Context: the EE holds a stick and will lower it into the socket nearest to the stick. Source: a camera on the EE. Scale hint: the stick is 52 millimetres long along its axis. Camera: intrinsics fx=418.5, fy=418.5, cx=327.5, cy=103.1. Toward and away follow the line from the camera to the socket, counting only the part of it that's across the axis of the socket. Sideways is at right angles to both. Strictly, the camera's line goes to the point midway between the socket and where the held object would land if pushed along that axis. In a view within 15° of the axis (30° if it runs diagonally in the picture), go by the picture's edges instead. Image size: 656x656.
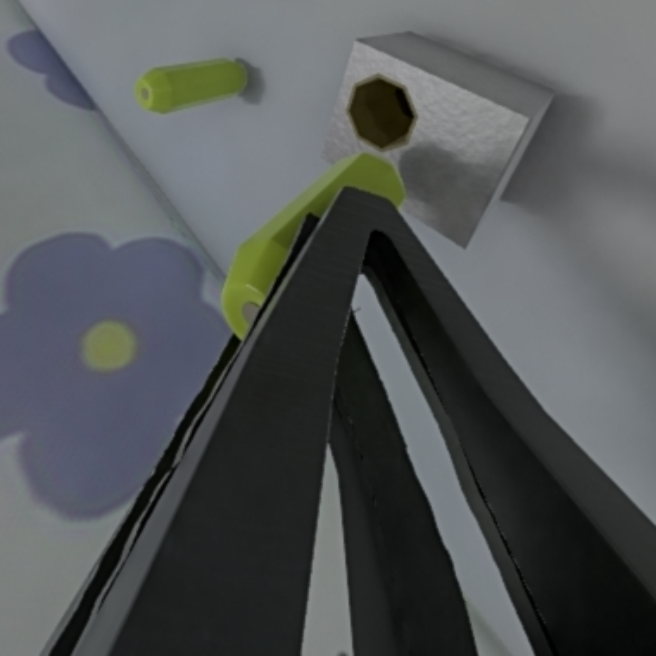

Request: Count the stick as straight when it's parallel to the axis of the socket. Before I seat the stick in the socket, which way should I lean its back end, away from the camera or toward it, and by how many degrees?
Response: Away from the camera, by 3 degrees.

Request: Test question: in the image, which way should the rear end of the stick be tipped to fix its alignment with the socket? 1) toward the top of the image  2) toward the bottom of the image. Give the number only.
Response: 1

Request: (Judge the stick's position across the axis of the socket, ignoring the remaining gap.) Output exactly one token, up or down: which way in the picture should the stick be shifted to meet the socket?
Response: up

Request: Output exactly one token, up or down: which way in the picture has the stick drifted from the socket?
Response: down
